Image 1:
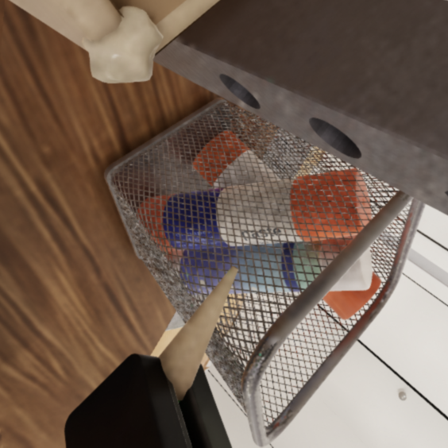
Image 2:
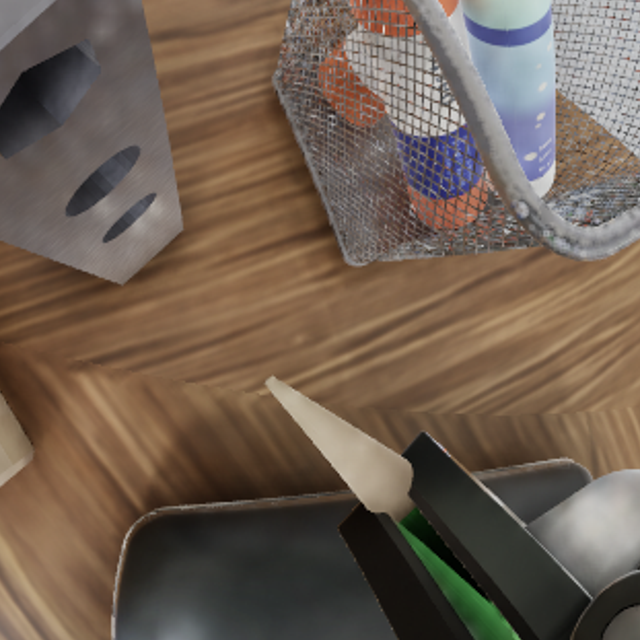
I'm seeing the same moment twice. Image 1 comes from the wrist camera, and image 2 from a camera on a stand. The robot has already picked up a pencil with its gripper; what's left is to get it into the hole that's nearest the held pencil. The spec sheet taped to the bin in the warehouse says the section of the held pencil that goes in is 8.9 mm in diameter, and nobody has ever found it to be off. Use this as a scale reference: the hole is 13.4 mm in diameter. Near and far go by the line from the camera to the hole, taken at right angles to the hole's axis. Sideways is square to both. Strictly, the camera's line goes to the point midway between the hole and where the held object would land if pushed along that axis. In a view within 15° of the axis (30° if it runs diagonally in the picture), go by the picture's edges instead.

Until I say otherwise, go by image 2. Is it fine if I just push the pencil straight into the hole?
No. Tilt the pencil's back end 8° left and 3° away from the camera, pivoting on its leading end. Then push it straight in.
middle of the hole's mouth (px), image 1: (334,138)
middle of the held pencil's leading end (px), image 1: (235,267)
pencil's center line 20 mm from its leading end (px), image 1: (181,360)
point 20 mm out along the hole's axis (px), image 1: (277,213)
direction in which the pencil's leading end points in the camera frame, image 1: [0.51, -0.85, 0.11]
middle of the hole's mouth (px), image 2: (103,181)
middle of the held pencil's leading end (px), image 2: (268,379)
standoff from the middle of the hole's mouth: 33 mm
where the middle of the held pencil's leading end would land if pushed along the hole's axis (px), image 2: (95,187)
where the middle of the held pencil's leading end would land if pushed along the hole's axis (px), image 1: (335,136)
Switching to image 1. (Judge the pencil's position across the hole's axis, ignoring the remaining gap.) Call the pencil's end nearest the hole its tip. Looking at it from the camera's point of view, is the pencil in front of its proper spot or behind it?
front
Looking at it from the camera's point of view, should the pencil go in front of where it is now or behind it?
behind
